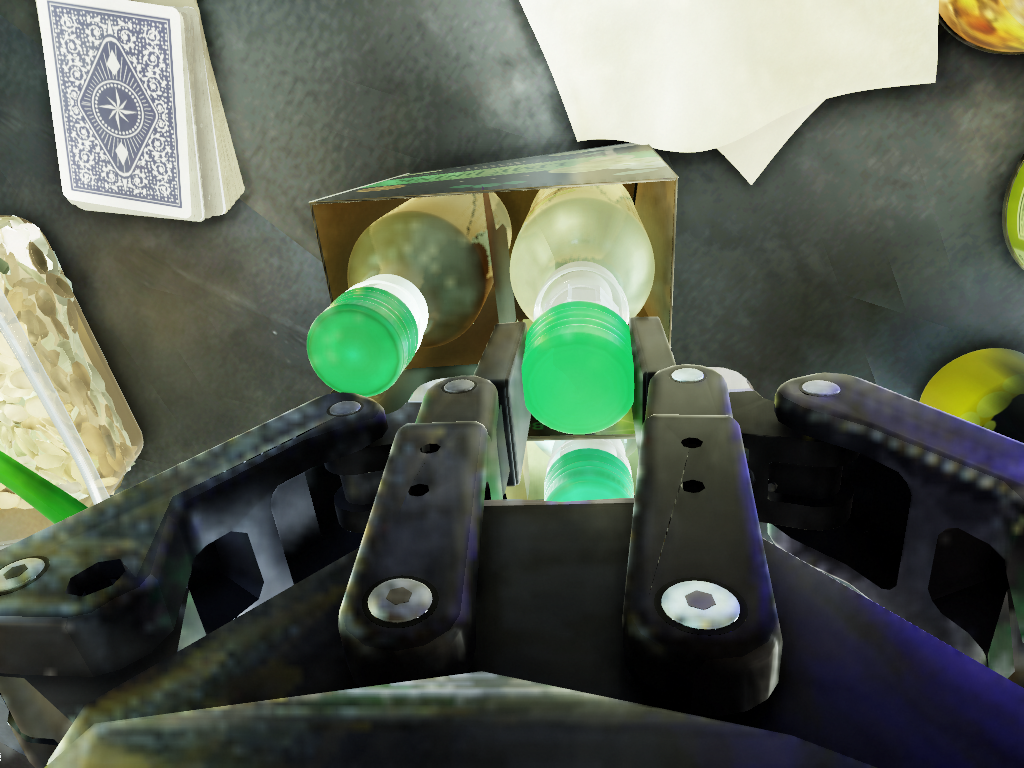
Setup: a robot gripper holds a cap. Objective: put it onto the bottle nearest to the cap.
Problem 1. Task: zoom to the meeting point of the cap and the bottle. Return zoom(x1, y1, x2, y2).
zoom(490, 270, 660, 440)
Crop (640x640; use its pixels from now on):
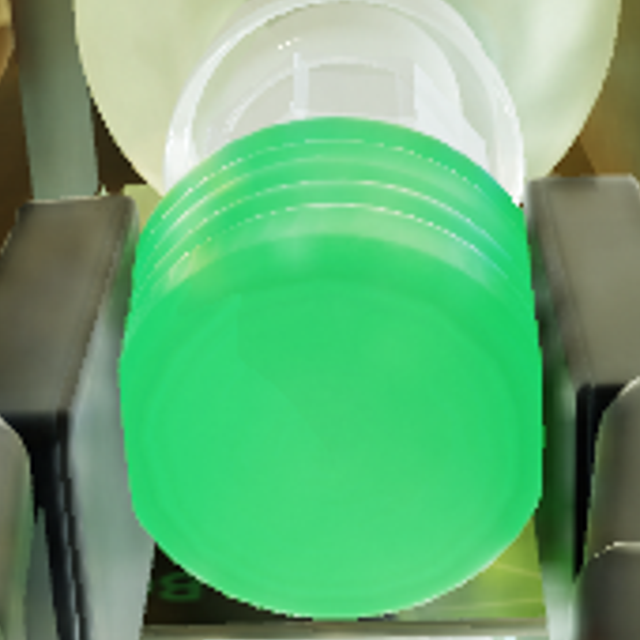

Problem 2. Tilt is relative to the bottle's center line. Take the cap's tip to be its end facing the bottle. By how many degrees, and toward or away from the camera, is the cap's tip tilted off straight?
7.7 degrees, toward the camera.

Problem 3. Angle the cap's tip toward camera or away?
away
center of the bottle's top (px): (341, 255)
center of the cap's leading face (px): (336, 293)
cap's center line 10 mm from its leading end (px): (332, 375)
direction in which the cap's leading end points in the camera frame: [0.11, -0.52, 0.85]
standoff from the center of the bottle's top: 7.6 mm
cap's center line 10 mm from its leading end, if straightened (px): (335, 354)
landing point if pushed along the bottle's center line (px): (337, 252)
